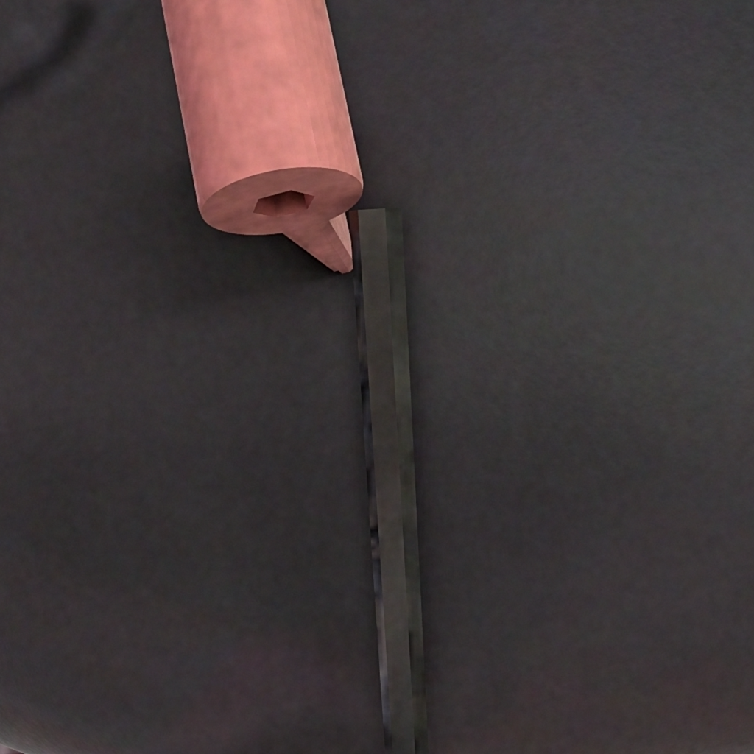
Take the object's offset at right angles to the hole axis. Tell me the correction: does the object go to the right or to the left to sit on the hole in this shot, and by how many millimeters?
To the left, 9 millimeters
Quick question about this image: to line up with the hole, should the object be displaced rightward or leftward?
It should be displaced leftward.
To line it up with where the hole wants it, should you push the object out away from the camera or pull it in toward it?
Pull in
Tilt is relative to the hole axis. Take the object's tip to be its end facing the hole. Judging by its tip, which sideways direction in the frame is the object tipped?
Right
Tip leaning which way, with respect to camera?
Toward the camera.
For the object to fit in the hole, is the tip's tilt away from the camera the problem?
No
